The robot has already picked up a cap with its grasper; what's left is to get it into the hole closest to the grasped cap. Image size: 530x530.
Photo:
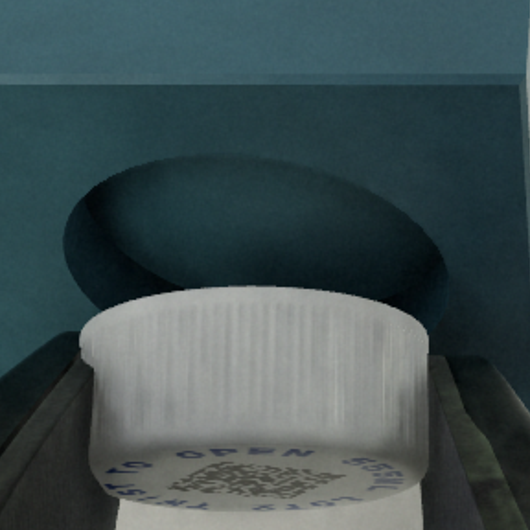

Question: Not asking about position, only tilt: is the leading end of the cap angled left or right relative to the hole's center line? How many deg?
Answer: left, 9°

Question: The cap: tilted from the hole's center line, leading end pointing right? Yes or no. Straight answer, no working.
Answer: no

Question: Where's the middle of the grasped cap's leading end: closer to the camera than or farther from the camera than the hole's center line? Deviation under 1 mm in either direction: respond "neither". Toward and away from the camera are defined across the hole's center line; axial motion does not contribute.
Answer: neither

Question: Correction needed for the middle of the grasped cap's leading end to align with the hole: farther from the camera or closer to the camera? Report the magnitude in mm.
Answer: closer, 0.2 mm

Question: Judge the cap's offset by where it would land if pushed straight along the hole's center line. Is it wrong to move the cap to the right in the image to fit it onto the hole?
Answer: Yes

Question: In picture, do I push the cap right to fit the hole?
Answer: No

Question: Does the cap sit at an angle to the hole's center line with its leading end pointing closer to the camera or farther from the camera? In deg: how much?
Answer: closer, 14°

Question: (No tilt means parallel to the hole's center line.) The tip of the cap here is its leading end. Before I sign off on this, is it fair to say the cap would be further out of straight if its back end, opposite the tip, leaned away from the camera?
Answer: Yes

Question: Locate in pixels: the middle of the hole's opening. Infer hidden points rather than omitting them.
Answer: (255, 275)

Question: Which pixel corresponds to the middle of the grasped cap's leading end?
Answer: (255, 340)

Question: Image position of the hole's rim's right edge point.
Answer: (446, 307)

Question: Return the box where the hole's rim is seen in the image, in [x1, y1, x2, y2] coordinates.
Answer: [63, 154, 449, 375]

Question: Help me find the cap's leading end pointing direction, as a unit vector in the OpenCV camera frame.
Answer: [-0.01, -0.94, 0.34]

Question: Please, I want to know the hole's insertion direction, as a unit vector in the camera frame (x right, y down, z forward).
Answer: [0.11, -0.82, 0.56]

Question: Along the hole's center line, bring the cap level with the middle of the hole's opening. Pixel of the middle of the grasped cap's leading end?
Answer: (265, 278)

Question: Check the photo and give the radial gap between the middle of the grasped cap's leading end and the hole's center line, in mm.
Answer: 0.9 mm
